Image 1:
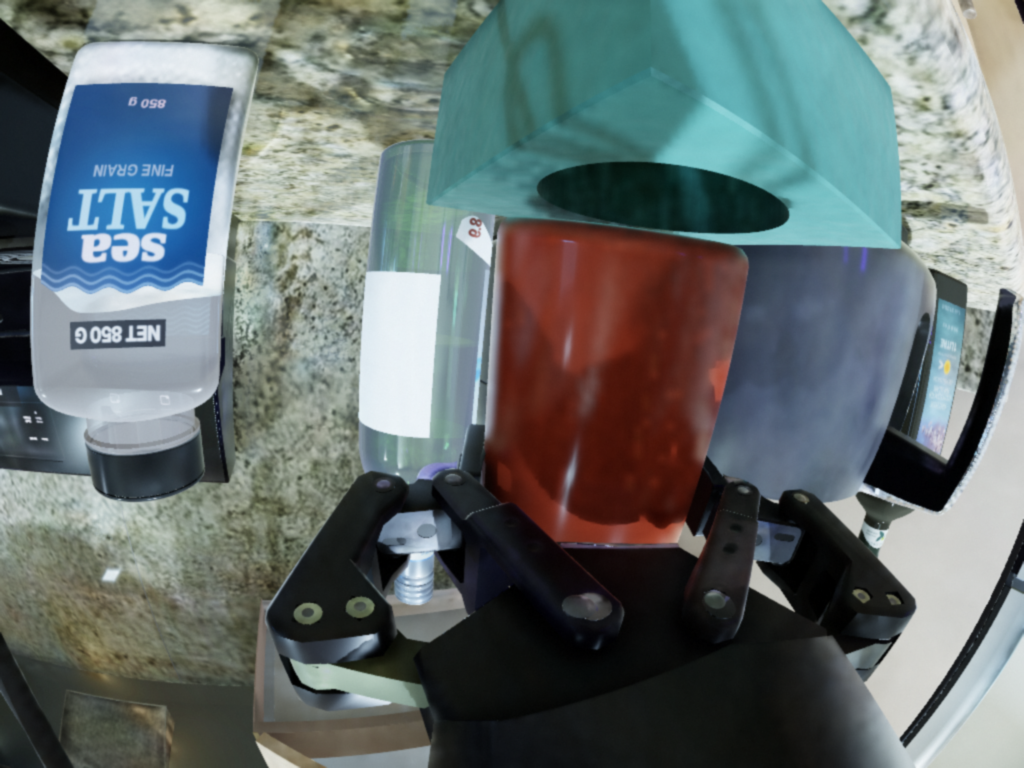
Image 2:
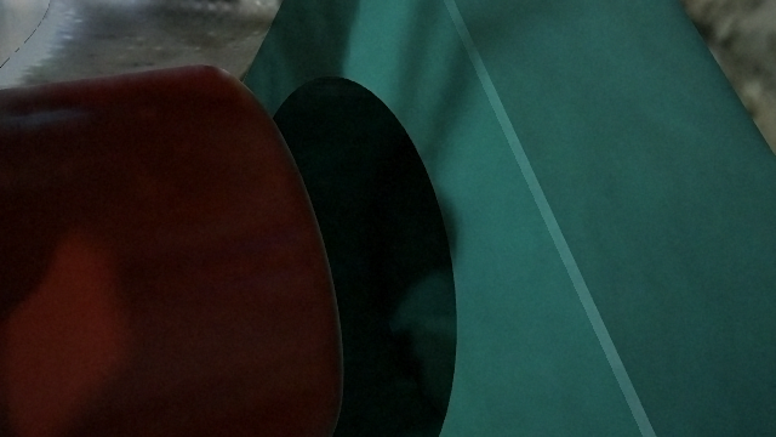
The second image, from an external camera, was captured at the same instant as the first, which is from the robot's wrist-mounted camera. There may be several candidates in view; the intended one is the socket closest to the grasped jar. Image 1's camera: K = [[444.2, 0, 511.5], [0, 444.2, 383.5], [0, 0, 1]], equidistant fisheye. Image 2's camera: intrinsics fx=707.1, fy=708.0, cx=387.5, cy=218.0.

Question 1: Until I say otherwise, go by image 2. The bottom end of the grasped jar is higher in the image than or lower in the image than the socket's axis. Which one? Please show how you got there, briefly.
Leading end at (260, 262), socket at (325, 285)
Gap along the axis ≈ 8.0 mm
Pushed straight in, it lands at (300, 258)
Its miss has a component of 29.8 px up in the image
Scale that way ≈ 5.51 px/mm
Offset = 29.8 / 5.51 = 5.4 mm
=> higher
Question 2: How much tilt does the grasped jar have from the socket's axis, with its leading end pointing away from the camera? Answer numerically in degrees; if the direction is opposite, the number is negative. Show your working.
If it were straight, the grasped jar would be seen about 67° from end-on
It's seen about 73° from end-on
Its back end leans 73 - 67 = 6° farther from the camera, so its leading end points closer to the camera
=> -6
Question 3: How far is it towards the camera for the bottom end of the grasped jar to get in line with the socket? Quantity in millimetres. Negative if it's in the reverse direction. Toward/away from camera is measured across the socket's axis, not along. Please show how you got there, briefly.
Image 2: leading end at (260, 262), socket at (325, 285)
Image 1: leading end at (625, 227), socket at (662, 205)
Let g be the gap along the axis, d the offset away from image 2's camera, and s the offset downward in image 2
s ≈ -5.4 mm
In image 2 it looks 11.1 mm out along the axis: 0.88 g + 0.47 d + 0.01 s = 11.1
In image 1 it looks -10.2 mm across the axis (right is positive): -0.91 d + 0.42 s = -10.2
Solving: g = 8.0 mm, d = 8.7 mm
=> 8.7
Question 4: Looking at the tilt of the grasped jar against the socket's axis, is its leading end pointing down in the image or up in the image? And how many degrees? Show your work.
Leading end at (260, 262)
30 mm back along its center line: (86, 310)
If it were straight, that would be at (83, 281)
The difference has a component of 28.6 px down in the image
At about 6.28 px/mm, that's 28.6 / 6.28 = 4.6 mm
Its back end leans asin(4.6 / 30) = 9° that way, so its leading end points up in the image
=> 9° up
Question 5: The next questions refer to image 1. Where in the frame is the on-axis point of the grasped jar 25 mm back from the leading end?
(615, 311)
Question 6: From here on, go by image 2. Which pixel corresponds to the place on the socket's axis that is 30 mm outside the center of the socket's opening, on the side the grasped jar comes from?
(153, 308)
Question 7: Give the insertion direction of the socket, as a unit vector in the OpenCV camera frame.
[0.83, -0.06, 0.56]
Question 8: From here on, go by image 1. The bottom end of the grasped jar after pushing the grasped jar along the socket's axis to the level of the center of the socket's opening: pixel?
(627, 200)
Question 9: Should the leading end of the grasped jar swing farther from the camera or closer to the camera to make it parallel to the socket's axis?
farther
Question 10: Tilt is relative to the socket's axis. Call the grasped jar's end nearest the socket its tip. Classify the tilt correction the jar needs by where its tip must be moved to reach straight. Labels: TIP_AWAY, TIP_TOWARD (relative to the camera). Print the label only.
TIP_AWAY
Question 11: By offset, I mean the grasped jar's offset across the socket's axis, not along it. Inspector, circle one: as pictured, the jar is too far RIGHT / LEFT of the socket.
Left
